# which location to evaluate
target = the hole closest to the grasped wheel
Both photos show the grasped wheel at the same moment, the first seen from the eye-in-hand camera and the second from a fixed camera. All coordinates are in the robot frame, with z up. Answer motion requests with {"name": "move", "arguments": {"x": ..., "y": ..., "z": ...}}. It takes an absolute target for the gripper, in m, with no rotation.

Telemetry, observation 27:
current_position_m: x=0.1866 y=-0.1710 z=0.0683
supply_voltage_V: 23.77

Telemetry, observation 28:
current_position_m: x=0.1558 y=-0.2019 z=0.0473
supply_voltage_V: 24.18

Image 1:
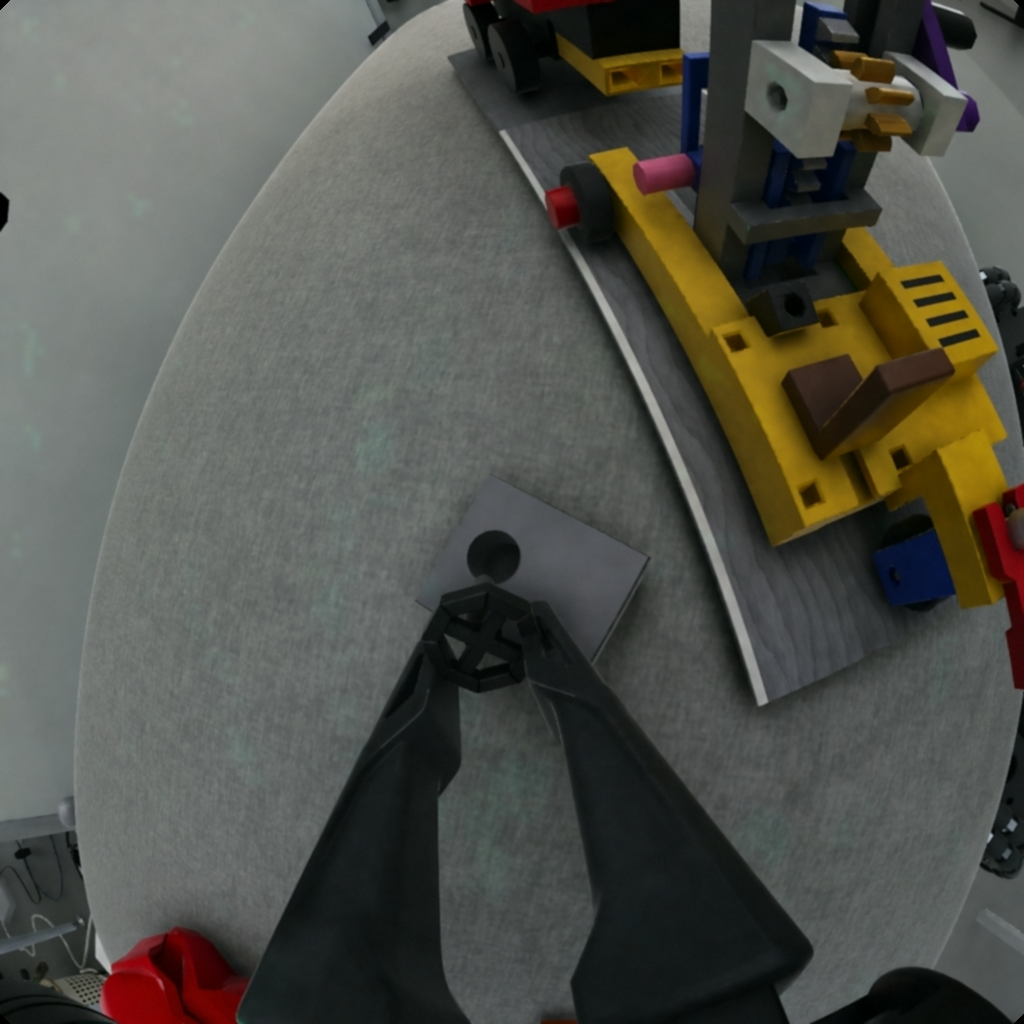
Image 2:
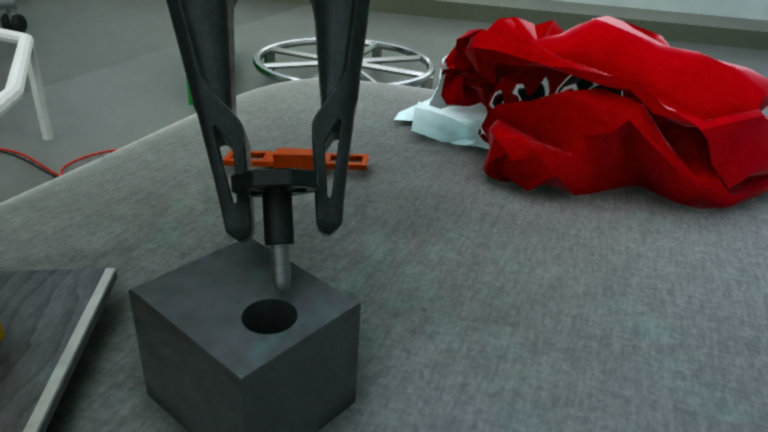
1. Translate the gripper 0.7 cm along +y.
{"name": "move", "arguments": {"x": 0.1558, "y": -0.1949, "z": 0.0473}}

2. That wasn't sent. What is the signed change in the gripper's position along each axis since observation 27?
x=-0.0308 y=-0.0309 z=-0.0210

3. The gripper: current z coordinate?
0.0473
